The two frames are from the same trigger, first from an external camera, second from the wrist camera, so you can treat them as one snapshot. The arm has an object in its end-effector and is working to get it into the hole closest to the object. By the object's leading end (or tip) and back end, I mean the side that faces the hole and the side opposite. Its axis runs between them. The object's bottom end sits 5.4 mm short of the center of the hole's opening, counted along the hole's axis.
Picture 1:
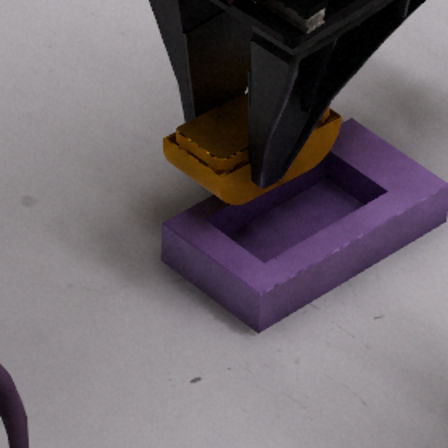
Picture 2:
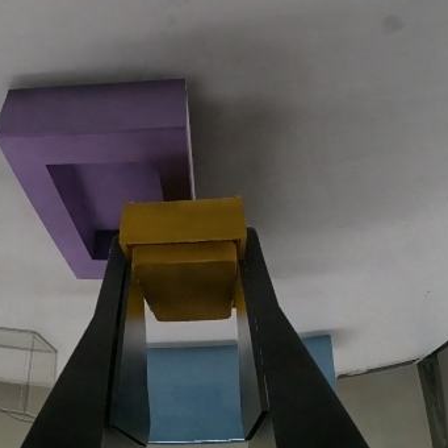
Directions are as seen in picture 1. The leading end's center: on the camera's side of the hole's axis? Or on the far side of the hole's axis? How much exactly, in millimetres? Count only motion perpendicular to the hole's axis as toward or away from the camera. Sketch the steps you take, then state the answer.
Picture 1: leading end at (250, 166), hole at (297, 205)
Picture 2: leading end at (188, 228), hole at (118, 220)
Let g be the gap along the axis, d the offset away from picture 1's camera, and s the offset to the right in picture 1
s ≈ -18.6 mm
In picture 1 it looks 13.8 mm out along the axis: 0.77 g + 0.64 d + 0.01 s = 13.8
In picture 2 it looks 22.8 mm across the axis (right is positive): 0.85 d - 0.53 s = 22.8
Solving: g = 5.5 mm, d = 15.2 mm
=> Far side, 15.2 mm
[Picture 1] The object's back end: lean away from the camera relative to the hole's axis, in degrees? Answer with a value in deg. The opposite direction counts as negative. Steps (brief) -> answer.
Leading end at (250, 166)
10 mm back along its center line: (251, 145)
If it were straight, that would be at (250, 146)
The difference has a component of 0.7 px away from the camera
At about 1.64 px/mm, that's 0.7 / 1.64 = 0.4 mm
Its back end leans asin(0.4 / 10) = 2° that way, so its leading end points towards the camera
=> 2
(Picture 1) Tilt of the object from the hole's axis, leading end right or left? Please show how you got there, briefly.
Leading end at (250, 166)
10 mm back along its center line: (251, 145)
If it were straight, that would be at (250, 146)
The difference has a component of 0.8 px right
At about 2.62 px/mm, that's 0.8 / 2.62 = 0.3 mm
Its back end leans asin(0.3 / 10) = 2° that way, so its leading end points left
=> Left
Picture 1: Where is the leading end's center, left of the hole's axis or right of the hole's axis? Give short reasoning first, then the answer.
Leading end at (250, 166), hole at (297, 205)
Gap along the axis ≈ 5.4 mm
Pushed straight in, it lands at (249, 177)
Its miss has a component of 48.7 px left
Scale that way ≈ 2.61 px/mm
Offset = 48.7 / 2.61 = 18.7 mm
=> Left
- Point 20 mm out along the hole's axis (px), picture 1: (299, 164)
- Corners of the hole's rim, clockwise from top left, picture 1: (204, 219), (328, 149), (388, 191), (264, 263)
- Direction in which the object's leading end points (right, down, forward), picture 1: [-0.09, 0.79, 0.61]
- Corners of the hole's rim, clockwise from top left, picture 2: (44, 164), (156, 160), (174, 259), (92, 260)
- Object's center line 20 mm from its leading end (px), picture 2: (189, 285)
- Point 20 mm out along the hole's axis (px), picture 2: (113, 272)
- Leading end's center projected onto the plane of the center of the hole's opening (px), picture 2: (187, 214)
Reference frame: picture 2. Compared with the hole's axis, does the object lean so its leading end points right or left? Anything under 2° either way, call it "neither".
neither
